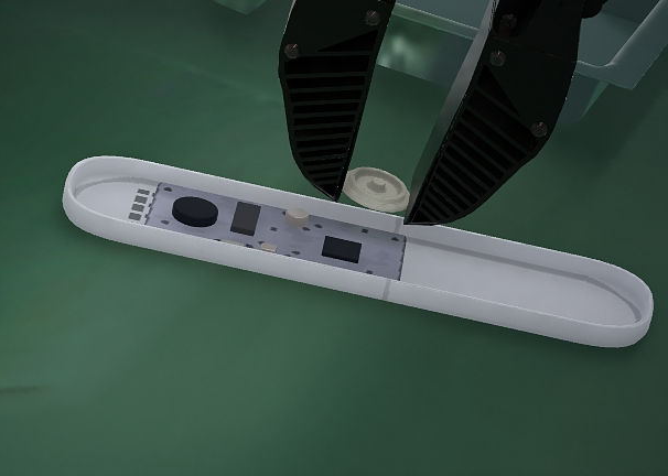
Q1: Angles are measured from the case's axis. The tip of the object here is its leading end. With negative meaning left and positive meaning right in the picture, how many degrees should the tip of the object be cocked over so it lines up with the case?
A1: 6°
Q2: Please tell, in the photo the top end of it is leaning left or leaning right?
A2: right
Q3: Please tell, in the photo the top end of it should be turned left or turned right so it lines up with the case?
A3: left
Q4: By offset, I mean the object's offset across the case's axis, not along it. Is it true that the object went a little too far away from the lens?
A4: Yes
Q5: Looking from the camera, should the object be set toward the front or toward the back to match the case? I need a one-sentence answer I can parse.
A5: It should be set toward the front.
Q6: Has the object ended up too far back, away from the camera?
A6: Yes
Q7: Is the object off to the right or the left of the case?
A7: It's off to the right.
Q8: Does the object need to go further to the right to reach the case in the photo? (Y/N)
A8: N
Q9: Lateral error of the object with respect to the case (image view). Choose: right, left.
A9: Right
